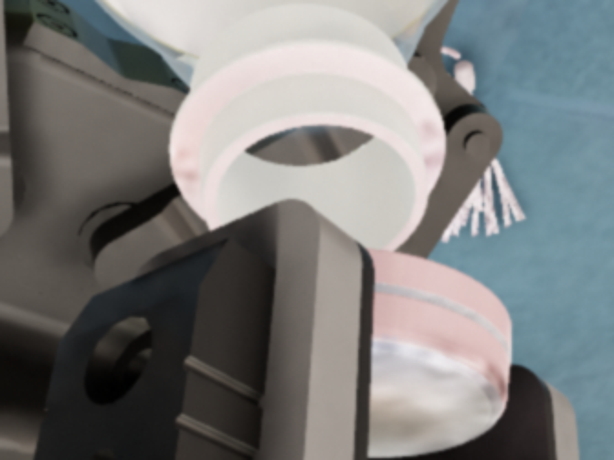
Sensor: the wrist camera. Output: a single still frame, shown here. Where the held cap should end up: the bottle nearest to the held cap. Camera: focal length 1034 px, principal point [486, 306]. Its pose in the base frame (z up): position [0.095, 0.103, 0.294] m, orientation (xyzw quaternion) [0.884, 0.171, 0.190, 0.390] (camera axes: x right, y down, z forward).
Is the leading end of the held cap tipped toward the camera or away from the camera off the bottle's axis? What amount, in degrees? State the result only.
10.8 deg toward
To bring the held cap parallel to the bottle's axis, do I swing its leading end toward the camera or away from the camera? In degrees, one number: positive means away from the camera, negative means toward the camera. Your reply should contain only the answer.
10.8
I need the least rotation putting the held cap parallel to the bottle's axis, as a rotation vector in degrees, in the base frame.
[-15, 6, 0]
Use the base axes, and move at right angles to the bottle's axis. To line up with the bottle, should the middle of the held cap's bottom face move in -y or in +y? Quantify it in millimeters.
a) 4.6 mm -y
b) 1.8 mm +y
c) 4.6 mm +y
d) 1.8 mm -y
a
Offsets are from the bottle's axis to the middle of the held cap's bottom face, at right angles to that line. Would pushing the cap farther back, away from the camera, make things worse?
No
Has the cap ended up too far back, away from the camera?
No
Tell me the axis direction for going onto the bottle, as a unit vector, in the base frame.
[0.00, 0.00, -1.00]
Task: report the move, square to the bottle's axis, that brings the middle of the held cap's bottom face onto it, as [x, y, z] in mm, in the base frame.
[-0.5, -4.6, 0.0]
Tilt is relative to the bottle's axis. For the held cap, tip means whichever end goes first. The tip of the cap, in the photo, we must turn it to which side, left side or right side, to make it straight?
left
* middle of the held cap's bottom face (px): [362, 325]
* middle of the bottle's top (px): [318, 203]
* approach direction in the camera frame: [-0.20, -0.76, 0.62]
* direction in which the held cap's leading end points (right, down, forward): [0.02, -0.87, 0.49]
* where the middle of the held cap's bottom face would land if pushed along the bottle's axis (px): [337, 174]
